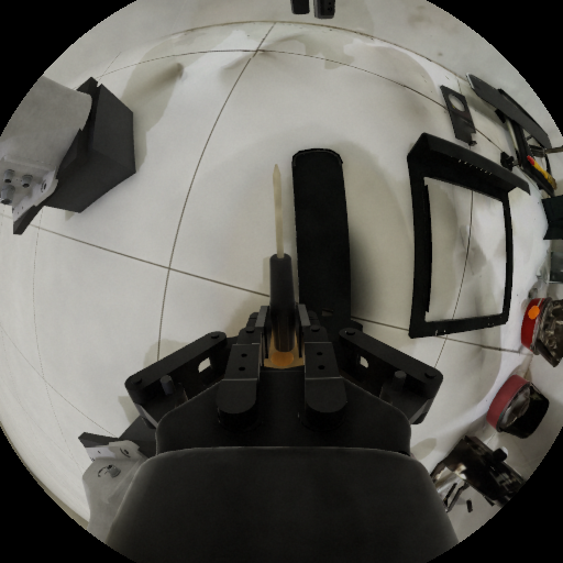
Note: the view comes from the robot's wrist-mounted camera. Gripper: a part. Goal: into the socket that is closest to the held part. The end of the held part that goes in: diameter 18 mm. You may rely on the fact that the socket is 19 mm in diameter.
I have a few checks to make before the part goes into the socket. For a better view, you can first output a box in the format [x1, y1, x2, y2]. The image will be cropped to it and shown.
[240, 250, 380, 390]
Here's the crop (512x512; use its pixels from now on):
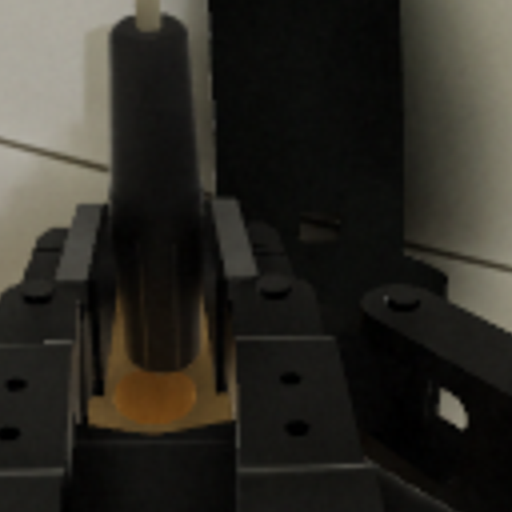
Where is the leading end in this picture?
(162, 350)
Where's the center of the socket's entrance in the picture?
(154, 394)
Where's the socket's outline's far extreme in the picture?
(153, 366)
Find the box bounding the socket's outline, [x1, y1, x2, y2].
[114, 366, 195, 425]
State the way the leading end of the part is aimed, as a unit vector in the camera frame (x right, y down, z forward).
[0.04, 0.83, 0.55]
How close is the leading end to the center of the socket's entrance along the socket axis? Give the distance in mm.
7.9 mm
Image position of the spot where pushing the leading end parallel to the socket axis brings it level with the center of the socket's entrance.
(163, 375)
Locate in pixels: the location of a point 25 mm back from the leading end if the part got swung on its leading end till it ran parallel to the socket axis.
(159, 263)
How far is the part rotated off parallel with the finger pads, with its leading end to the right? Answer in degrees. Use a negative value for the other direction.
0
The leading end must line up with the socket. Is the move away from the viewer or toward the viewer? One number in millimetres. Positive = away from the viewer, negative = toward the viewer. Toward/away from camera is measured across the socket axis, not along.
-6.3
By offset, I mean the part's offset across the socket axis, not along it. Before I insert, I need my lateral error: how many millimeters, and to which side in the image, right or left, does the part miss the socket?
2.3 mm, right
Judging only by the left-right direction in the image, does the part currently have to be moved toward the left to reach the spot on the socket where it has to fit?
Yes
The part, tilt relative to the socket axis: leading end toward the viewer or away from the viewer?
Away
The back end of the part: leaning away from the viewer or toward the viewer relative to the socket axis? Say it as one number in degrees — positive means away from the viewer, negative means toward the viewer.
-8
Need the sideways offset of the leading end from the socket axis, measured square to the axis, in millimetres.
6.7 mm
